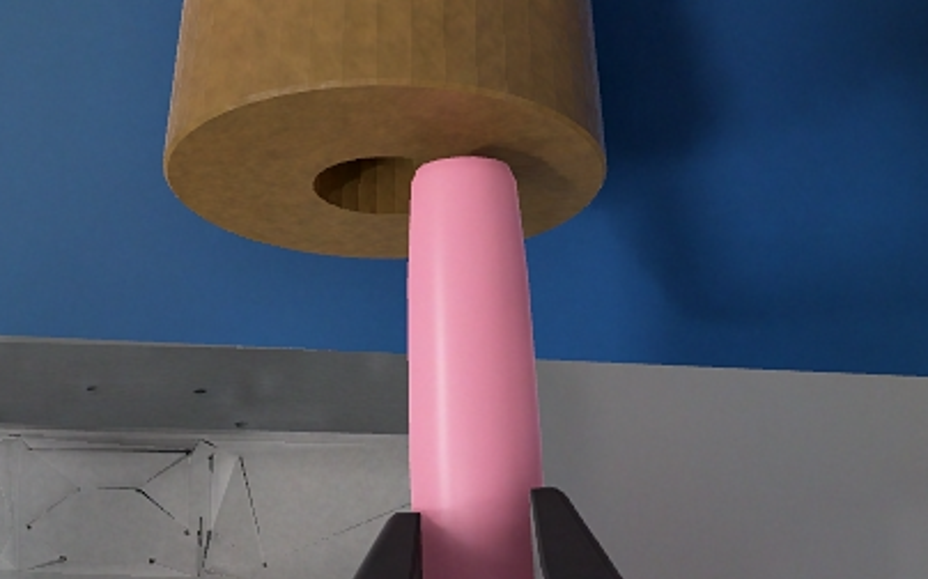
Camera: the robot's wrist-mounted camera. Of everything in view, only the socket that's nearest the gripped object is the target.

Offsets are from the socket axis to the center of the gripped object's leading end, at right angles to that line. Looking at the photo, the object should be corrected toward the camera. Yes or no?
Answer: No
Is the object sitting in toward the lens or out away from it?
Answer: in
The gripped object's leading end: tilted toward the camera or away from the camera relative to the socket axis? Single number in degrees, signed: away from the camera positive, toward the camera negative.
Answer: -8
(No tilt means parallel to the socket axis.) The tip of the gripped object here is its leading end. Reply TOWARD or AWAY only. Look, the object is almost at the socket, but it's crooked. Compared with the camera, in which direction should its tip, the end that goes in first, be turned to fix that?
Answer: AWAY
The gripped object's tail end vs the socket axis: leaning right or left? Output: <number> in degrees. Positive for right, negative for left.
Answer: 1
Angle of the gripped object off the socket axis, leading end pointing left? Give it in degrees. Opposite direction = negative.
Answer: 1
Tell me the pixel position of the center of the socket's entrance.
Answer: (387, 187)
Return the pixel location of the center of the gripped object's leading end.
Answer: (462, 170)
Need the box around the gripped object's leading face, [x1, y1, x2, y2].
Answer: [411, 155, 515, 184]
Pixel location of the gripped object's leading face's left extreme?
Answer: (410, 172)
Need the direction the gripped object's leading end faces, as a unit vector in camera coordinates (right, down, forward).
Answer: [-0.04, -0.93, 0.37]
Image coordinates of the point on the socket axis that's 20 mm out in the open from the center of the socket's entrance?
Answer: (384, 346)
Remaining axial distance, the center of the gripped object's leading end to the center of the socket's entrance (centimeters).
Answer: 0.37 cm
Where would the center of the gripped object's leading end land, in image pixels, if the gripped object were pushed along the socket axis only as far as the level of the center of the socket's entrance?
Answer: (462, 141)
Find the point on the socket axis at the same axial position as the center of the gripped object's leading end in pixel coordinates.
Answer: (386, 214)
